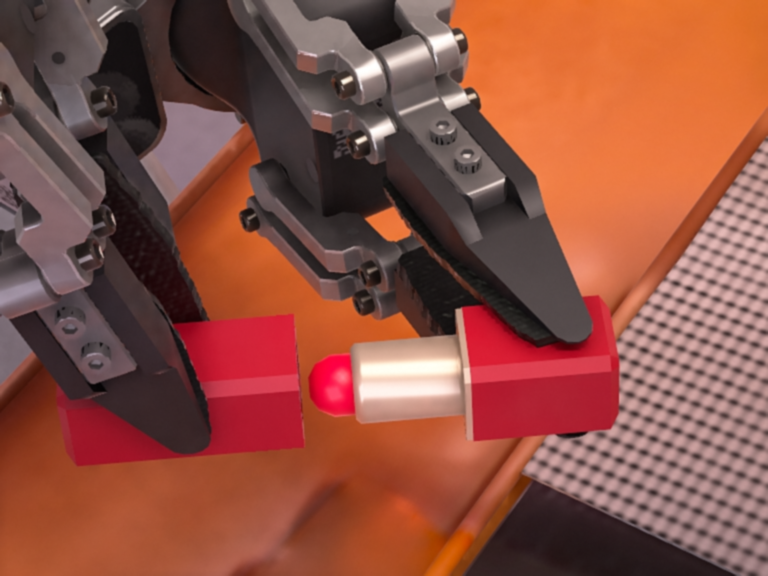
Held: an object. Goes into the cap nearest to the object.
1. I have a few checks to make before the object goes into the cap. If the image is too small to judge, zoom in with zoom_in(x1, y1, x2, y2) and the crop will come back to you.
zoom_in(230, 230, 540, 540)
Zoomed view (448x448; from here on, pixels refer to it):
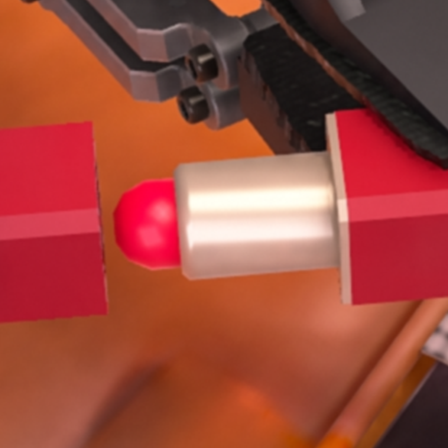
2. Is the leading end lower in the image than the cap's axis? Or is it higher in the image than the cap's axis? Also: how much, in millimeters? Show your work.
Leading end at [114, 228], cap at [100, 217]
Gap along the axis ≈ 1.9 mm
Pushed straight in, it lands at [100, 229]
Its miss has a component of 11.7 px toward the bottom of the picture
Scale that way ≈ 7.44 px/mm
Offset = 11.7 / 7.44 = 1.6 mm
So: 1.6 mm lower
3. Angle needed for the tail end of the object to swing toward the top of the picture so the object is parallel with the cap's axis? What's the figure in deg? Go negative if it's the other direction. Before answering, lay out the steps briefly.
Leading end at [114, 228]
30 mm back along its center line: [337, 208]
If it were straight, that would be at [337, 209]
The difference has a component of 0.9 px toward the top of the picture
At about 7.47 px/mm, that's 0.9 / 7.47 = 0.1 mm
Its tail end leans asin(0.1 / 30) = 0° that way
So: 0
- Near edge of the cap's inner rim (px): [99, 217]
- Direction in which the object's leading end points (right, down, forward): [-1.00, 0.09, -0.02]
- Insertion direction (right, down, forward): [-1.00, 0.08, -0.02]
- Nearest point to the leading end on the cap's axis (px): [113, 216]
